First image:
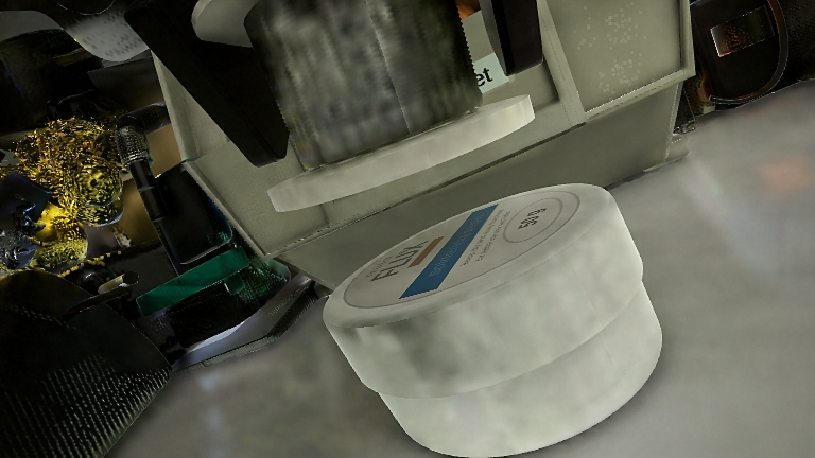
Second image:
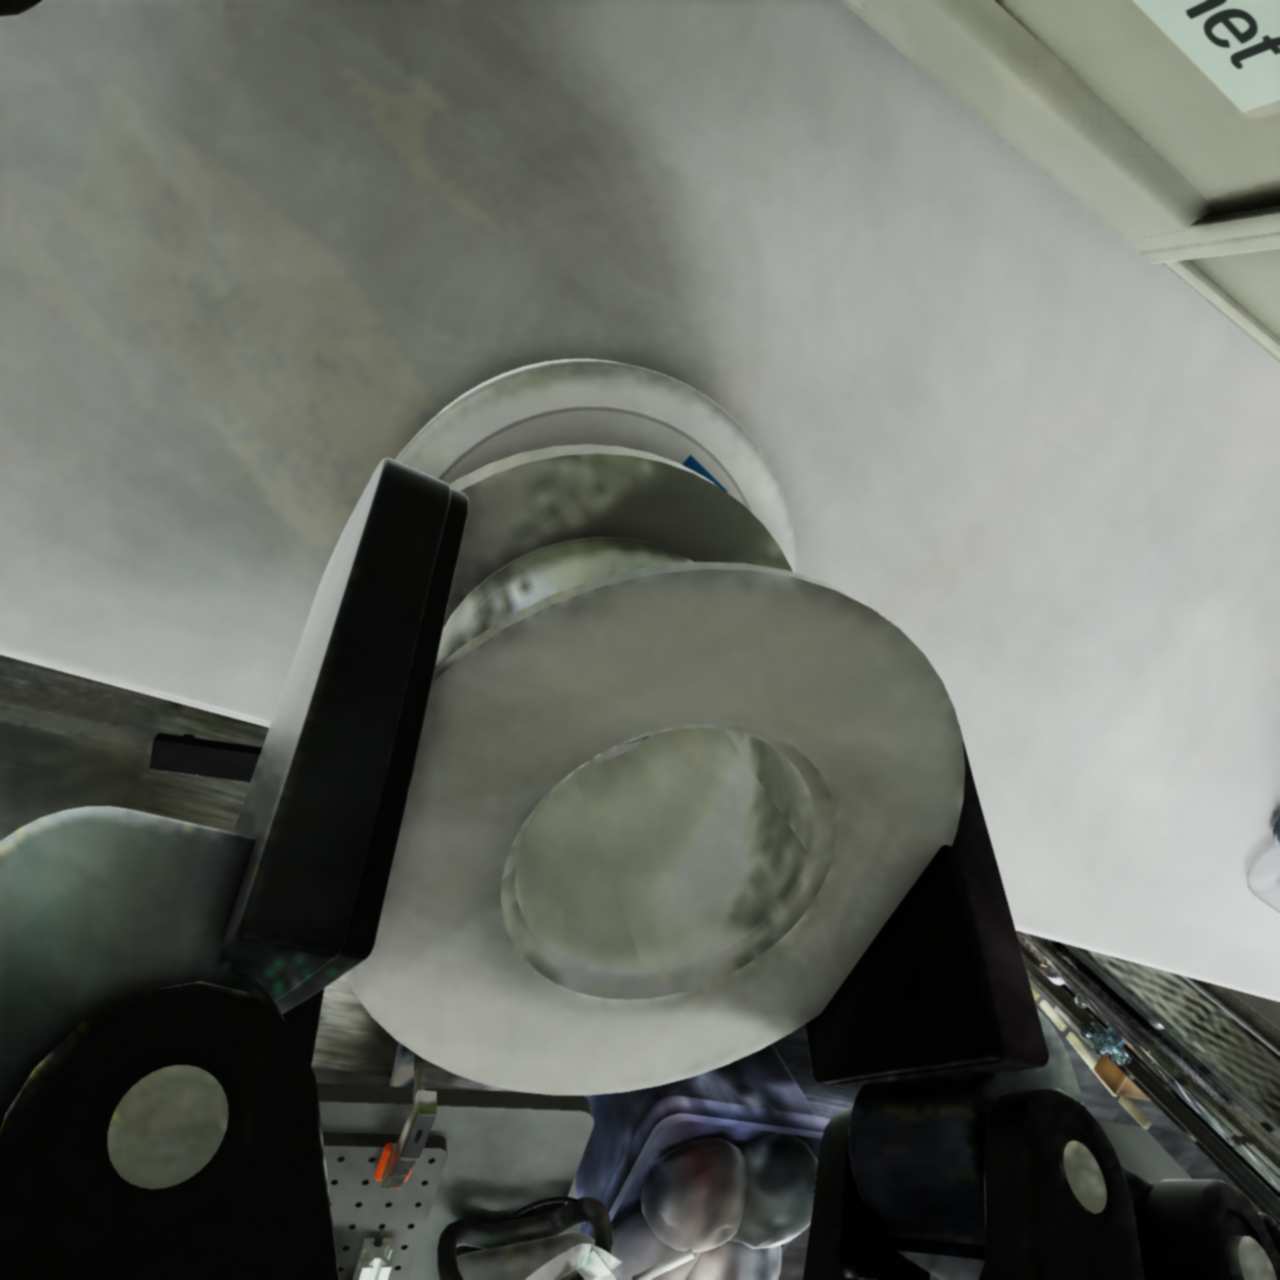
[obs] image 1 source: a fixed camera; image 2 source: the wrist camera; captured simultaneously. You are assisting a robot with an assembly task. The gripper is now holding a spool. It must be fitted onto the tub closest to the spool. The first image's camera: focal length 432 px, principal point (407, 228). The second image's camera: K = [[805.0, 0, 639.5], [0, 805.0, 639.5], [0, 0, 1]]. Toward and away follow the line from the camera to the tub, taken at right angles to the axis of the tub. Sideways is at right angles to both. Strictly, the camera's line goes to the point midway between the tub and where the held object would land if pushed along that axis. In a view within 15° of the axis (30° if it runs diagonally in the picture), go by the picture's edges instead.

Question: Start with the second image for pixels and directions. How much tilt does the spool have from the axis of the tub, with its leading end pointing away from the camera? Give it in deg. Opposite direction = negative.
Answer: -7
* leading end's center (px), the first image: (401, 160)
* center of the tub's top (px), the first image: (455, 240)
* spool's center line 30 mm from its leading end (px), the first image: (347, 9)
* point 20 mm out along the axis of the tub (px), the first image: (417, 156)
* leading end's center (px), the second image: (584, 671)
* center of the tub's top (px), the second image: (588, 604)
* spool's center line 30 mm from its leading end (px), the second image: (664, 826)
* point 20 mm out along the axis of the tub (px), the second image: (619, 650)
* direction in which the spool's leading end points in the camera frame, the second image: [-0.29, -0.41, 0.87]
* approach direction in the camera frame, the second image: [-0.24, -0.32, 0.92]
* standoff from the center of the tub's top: 20.5 mm
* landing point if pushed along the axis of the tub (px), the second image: (558, 620)
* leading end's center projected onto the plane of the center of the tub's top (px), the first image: (441, 250)
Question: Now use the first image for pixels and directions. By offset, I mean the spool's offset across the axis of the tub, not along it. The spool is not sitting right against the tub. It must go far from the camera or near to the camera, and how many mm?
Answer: Far from the camera, by 3.3 mm.
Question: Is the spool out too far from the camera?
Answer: No
